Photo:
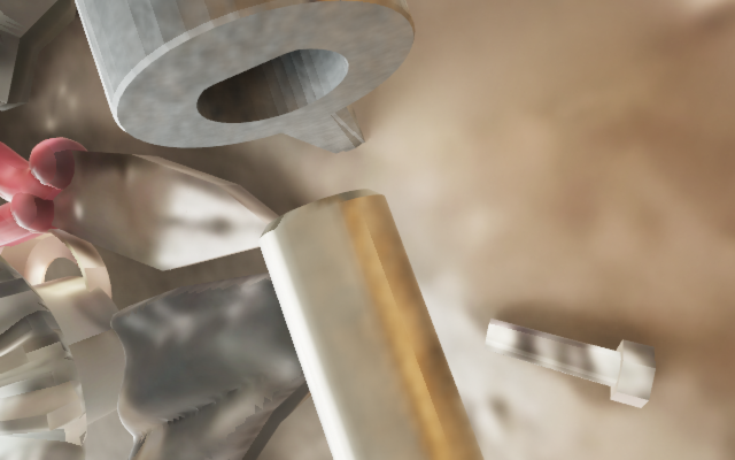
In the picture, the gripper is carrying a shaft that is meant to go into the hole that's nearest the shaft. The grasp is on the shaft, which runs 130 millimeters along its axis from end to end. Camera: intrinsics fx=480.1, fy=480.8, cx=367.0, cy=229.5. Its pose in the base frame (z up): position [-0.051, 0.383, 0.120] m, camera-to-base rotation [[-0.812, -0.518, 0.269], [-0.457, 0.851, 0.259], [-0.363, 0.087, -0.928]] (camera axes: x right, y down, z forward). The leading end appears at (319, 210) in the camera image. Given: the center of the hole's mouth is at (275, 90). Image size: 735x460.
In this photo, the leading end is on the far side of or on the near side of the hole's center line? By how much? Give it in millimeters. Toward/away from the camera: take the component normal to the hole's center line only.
2 mm to the far side
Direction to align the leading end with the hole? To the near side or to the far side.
near side
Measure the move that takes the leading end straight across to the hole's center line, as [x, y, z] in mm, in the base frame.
[-0.5, -0.6, 2.2]
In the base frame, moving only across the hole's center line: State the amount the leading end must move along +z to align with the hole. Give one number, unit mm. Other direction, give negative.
2
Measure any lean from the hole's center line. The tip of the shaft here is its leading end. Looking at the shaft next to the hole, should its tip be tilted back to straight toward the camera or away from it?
Its tip should be tilted back toward the camera.
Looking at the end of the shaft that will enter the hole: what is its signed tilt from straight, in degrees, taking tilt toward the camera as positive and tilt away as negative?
-3°
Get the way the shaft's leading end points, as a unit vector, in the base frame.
[0.79, -0.61, -0.05]
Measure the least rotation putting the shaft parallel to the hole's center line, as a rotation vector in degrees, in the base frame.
[-2, -2, -2]
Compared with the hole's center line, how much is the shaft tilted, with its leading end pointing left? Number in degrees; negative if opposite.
1
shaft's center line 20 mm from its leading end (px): (365, 337)
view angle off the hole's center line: 69°
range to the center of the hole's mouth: 7.5 cm
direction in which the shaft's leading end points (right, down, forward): [-0.35, -0.93, 0.10]
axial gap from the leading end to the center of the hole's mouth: 19 mm
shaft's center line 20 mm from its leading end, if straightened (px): (363, 337)
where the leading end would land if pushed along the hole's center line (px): (279, 95)
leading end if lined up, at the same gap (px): (316, 209)
